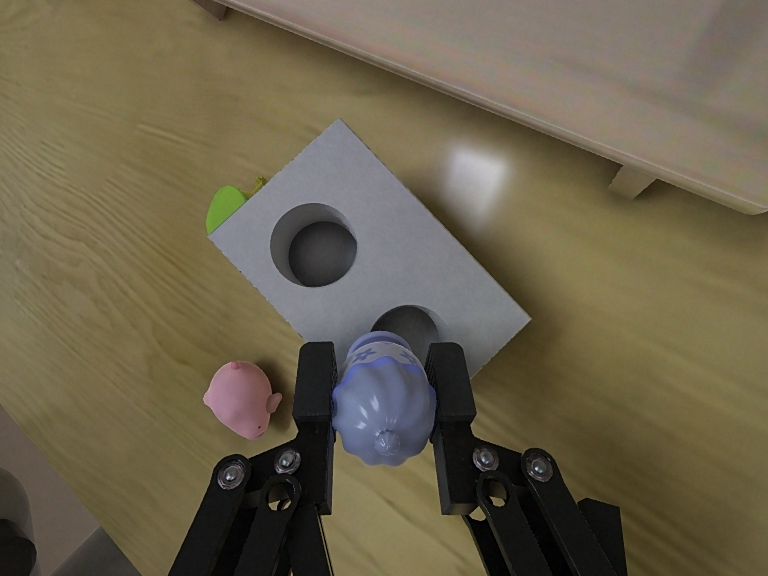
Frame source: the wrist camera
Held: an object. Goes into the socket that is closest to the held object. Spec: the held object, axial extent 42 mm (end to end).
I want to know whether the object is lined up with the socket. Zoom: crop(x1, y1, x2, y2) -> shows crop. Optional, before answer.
crop(240, 280, 470, 510)
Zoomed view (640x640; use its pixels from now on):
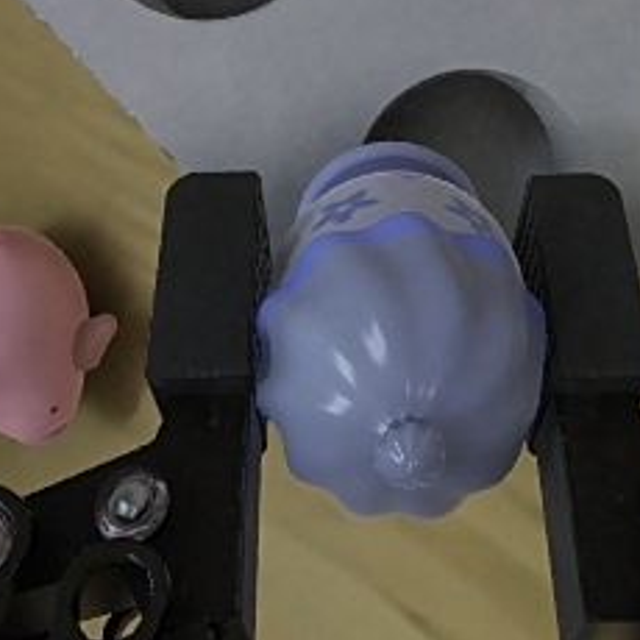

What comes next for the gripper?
Tilt the object's tail end 13° toward the top of the picture, pivoting on its leading end. Move the object 9.4 mm to the right and 3.8 mm toward the top of the picture. Then push it straight in.
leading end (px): [390, 230]
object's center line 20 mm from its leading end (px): [397, 318]
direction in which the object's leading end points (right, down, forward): [-0.04, -0.18, 0.98]
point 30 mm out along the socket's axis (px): [511, 230]
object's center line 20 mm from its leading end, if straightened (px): [394, 265]
